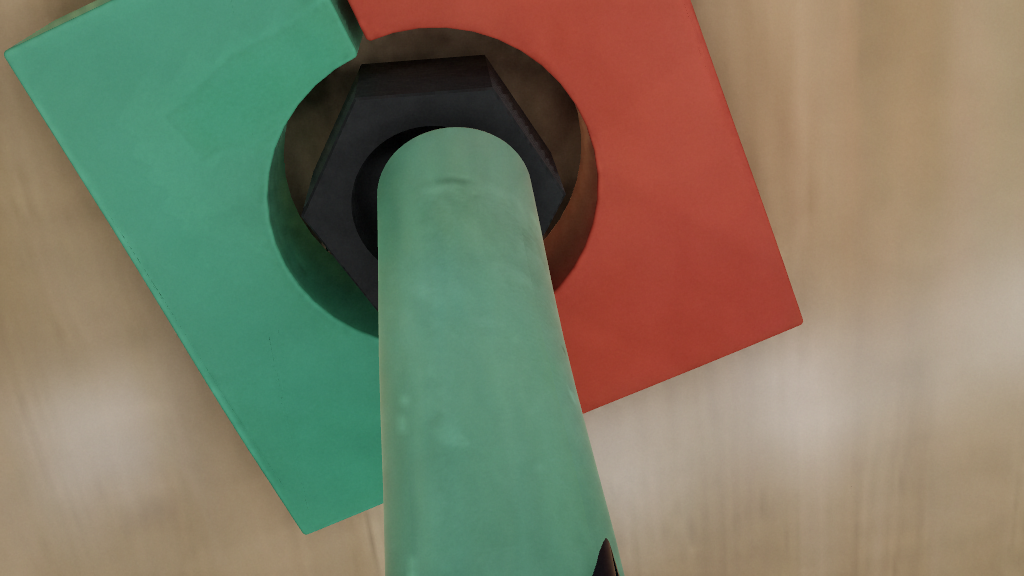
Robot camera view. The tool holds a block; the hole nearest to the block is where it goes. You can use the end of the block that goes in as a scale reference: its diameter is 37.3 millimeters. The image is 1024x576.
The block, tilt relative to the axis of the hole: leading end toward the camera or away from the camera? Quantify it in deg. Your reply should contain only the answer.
Toward, 14°

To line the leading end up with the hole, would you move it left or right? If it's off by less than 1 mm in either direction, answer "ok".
Left

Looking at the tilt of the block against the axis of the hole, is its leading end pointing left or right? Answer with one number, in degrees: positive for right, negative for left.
-1

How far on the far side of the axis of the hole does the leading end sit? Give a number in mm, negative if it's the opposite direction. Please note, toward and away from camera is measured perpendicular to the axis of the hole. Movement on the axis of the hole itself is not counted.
-7

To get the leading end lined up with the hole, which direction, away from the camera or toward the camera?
Away
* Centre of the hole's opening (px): (434, 205)
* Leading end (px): (454, 192)
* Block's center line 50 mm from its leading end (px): (470, 322)
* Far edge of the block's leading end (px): (457, 254)
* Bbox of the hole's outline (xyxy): [351, 126, 516, 281]
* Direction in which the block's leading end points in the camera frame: [-0.10, -0.61, 0.79]
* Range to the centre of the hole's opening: 29.1 cm
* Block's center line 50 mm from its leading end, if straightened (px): (461, 272)
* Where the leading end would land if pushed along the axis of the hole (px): (453, 178)
